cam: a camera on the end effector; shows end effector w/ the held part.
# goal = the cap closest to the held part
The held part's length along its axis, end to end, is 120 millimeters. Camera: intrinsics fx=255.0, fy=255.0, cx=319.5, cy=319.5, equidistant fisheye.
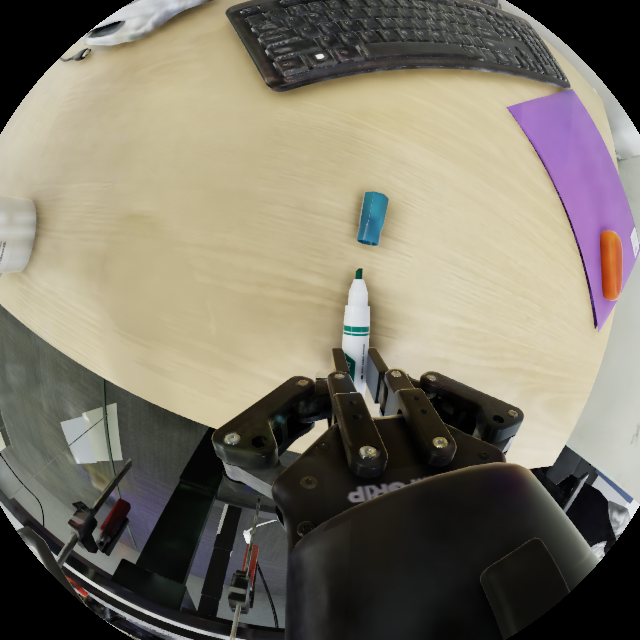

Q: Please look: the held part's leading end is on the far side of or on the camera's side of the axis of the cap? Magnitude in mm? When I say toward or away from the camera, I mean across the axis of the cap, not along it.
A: Unclear from this view: somewhere between 5 mm to the camera's side and 9 mm to the far side. I'd look again from closer, or from another side.
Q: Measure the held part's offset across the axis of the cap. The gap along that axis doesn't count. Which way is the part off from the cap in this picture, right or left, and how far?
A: Left, 2 mm
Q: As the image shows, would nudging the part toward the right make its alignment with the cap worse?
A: No
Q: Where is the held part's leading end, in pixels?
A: (359,267)
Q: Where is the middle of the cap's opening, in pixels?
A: (367,242)
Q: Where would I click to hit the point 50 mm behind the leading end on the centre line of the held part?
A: (356,344)
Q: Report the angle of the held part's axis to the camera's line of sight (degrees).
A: 85°
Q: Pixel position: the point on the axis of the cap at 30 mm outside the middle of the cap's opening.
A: (358,288)
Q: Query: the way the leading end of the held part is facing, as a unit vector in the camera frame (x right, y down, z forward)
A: [0.04, -0.99, -0.12]
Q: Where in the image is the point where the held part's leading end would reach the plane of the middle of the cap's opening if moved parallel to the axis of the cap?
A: (364,242)
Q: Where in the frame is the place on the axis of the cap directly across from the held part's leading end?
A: (362,268)
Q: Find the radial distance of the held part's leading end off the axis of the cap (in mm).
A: 2 mm
